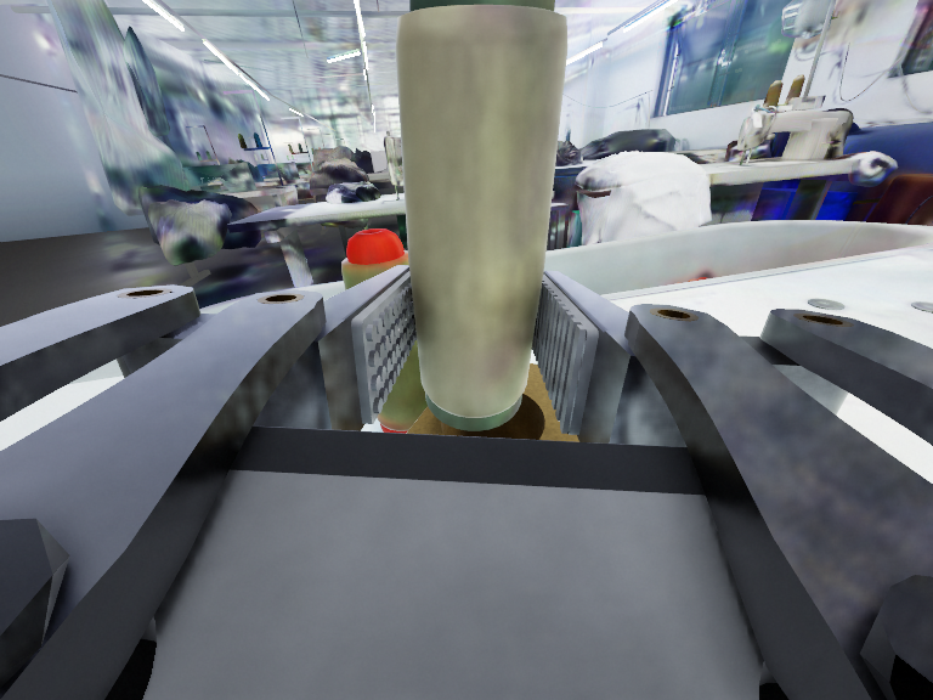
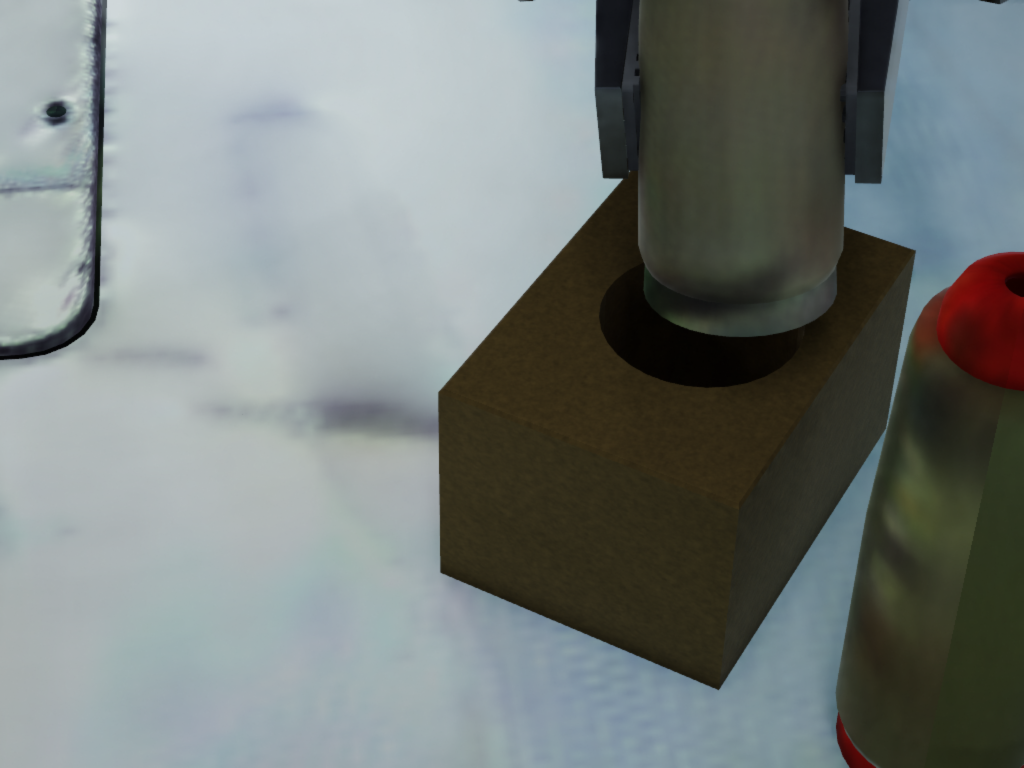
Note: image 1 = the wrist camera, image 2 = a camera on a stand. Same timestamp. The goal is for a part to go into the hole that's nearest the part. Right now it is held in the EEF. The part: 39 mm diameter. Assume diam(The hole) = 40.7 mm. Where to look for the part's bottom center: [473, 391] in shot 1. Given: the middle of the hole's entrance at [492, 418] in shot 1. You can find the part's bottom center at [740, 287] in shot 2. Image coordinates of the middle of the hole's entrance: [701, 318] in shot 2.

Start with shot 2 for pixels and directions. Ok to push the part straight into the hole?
No. Swing the part's back end 4° right and 9° to the near side, pivoting on its bottom. Move the part 6.8 mm left and 3.1 mm to the far side. Then push it straight in.

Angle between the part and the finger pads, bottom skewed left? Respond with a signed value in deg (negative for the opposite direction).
+1
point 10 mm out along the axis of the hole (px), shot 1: [491, 398]
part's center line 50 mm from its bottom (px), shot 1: [476, 273]
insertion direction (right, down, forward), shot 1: [0.07, 0.86, 0.51]
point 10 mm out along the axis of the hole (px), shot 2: [705, 279]
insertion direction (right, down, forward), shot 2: [-0.01, 0.74, 0.67]
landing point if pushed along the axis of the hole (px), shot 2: [735, 331]
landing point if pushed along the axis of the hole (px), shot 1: [475, 413]

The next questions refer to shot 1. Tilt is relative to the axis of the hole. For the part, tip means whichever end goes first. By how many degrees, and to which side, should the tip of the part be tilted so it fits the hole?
4° to the right

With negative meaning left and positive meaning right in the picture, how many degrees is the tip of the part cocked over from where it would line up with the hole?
-4°
